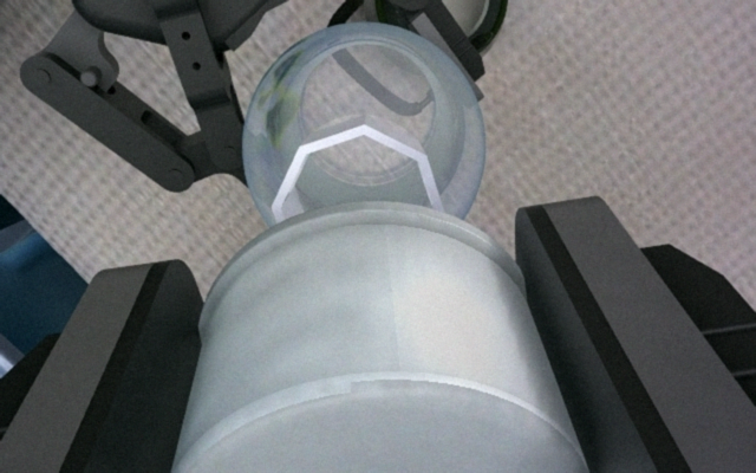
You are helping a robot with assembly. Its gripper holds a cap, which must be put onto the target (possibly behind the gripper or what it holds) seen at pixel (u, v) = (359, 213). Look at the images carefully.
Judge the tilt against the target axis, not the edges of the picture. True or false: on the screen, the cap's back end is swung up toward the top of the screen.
False

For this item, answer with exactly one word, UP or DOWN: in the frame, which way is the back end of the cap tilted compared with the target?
DOWN

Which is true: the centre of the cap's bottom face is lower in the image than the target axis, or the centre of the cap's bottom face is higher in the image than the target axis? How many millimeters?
5.3 mm lower

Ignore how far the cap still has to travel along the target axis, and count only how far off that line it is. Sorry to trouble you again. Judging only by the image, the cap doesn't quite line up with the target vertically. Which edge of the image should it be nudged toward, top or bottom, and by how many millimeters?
Top, 5.3 mm

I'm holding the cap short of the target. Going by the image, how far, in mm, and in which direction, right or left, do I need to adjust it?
1.8 mm, left

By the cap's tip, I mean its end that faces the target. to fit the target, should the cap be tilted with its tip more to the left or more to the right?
right

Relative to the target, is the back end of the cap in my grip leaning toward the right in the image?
Yes
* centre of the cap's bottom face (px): (370, 344)
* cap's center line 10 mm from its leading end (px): (374, 421)
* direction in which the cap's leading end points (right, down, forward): [-0.05, -0.54, 0.84]
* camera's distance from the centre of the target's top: 9.9 cm
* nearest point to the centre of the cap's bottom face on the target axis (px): (352, 296)
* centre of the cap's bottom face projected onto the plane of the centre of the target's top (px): (370, 246)
